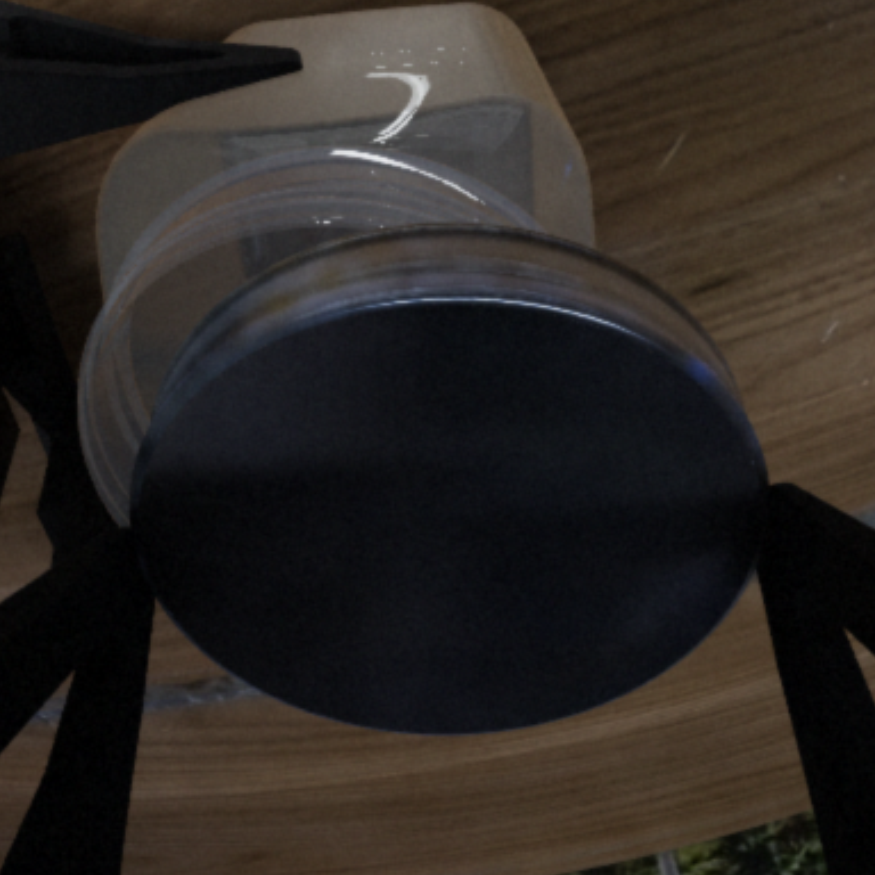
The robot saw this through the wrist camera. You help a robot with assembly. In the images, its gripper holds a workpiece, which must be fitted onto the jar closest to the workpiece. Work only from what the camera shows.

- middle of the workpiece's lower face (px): [449, 495]
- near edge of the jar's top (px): [338, 215]
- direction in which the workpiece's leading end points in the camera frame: [-0.06, -0.47, 0.88]
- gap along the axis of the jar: 2.7 mm
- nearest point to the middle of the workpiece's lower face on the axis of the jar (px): [338, 481]
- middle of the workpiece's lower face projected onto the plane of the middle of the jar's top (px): [448, 482]
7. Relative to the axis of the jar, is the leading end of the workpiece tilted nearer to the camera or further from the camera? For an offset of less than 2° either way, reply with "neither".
neither
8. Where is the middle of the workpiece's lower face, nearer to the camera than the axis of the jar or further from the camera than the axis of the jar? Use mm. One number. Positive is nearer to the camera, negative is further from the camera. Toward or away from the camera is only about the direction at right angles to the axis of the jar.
-1.9
